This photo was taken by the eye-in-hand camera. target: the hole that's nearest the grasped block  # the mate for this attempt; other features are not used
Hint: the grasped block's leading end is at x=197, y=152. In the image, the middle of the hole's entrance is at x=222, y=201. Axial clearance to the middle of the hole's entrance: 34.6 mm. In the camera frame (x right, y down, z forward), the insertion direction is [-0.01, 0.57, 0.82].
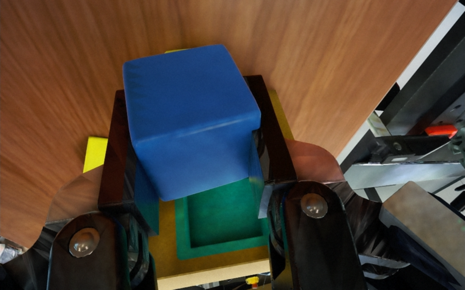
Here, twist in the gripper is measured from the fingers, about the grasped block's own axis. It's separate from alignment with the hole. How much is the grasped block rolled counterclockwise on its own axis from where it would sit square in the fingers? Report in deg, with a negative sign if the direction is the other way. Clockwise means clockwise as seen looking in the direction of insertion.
9

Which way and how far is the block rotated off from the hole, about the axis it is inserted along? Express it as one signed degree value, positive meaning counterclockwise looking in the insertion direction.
+9°

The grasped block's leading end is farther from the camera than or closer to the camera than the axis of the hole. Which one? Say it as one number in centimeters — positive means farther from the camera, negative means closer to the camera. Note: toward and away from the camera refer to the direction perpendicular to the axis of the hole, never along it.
0.47

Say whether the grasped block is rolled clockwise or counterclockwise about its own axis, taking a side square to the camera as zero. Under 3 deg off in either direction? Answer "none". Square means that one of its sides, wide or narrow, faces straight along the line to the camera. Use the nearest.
counterclockwise

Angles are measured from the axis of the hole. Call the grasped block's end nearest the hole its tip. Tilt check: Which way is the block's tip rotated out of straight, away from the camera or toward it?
The tip is rotated 2° toward the camera.

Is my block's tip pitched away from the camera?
No.

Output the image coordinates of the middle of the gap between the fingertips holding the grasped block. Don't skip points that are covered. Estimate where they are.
x=195, y=103

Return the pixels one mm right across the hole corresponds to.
2.2

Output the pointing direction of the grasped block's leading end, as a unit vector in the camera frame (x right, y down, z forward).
[0.00, 0.59, 0.81]

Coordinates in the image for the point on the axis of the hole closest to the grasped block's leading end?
x=219, y=161

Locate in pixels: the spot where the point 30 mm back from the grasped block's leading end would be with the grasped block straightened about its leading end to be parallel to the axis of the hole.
x=185, y=86

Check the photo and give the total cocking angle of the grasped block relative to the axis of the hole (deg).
2 deg
